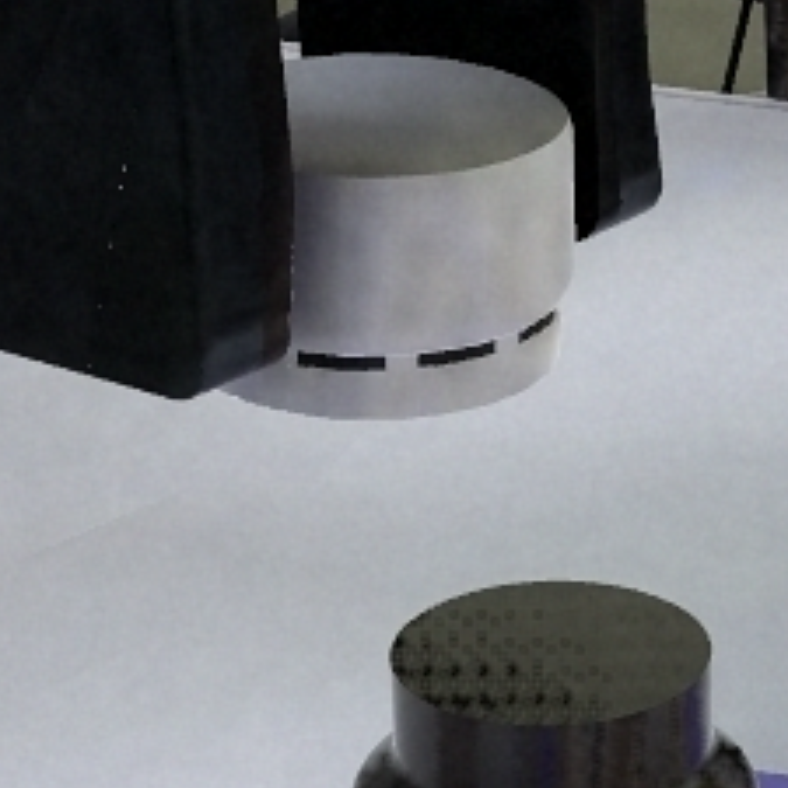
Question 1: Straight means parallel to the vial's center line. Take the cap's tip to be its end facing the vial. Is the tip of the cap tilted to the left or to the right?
The tip is tilted to the left.
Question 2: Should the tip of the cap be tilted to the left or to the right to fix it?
The tip should be tilted to the right.
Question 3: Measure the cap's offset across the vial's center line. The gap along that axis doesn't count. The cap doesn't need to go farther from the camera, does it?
No, it doesn't.
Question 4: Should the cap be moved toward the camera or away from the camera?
toward the camera
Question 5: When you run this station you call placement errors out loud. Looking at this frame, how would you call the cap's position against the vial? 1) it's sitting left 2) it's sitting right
1
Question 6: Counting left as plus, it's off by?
9.1 mm
